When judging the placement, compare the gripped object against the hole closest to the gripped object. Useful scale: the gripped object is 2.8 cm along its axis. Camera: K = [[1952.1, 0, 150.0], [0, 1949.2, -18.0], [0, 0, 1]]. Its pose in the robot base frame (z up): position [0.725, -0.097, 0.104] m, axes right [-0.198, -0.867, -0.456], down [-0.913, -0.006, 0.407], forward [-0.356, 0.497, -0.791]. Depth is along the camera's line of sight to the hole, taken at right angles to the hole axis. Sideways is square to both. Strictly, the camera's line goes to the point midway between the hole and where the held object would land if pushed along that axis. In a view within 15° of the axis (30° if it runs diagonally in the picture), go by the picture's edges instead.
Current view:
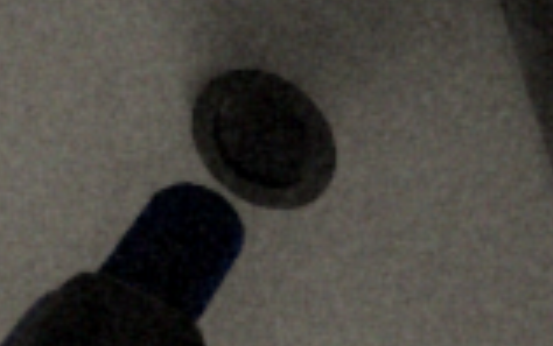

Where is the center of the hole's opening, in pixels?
[262, 140]

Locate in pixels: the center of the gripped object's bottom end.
[194, 227]

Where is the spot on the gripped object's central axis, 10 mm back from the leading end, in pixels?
[151, 290]

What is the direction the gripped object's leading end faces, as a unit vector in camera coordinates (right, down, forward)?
[0.34, -0.36, 0.87]

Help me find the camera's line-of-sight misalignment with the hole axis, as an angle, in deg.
39°

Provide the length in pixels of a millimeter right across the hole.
12.5

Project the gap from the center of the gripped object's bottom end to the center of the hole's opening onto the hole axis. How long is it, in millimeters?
9.0 mm

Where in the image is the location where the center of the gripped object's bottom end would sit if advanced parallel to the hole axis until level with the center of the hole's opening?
[242, 171]

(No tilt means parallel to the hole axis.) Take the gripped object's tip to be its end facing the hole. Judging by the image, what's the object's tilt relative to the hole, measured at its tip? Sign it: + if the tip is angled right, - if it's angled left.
-4°

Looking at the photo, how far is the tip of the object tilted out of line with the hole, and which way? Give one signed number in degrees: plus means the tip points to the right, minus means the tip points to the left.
-4°

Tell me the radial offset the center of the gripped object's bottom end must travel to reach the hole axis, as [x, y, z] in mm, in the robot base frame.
[3.0, -2.3, 0.0]

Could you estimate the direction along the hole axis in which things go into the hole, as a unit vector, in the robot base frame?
[0.00, 0.00, -1.00]

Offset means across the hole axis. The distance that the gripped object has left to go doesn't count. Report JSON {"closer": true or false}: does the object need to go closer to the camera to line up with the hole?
{"closer": true}

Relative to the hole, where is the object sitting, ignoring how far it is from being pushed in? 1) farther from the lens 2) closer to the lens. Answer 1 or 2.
1

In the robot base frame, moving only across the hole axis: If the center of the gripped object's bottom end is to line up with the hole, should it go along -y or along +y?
-y

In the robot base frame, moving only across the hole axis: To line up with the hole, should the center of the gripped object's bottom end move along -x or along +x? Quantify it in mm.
+x, 3.0 mm

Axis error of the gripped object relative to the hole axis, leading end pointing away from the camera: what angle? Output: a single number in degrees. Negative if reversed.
8

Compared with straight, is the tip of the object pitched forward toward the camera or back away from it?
The tip is pitched back away from the camera.

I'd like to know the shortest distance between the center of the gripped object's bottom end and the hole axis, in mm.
3.8 mm

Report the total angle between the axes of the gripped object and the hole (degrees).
9°
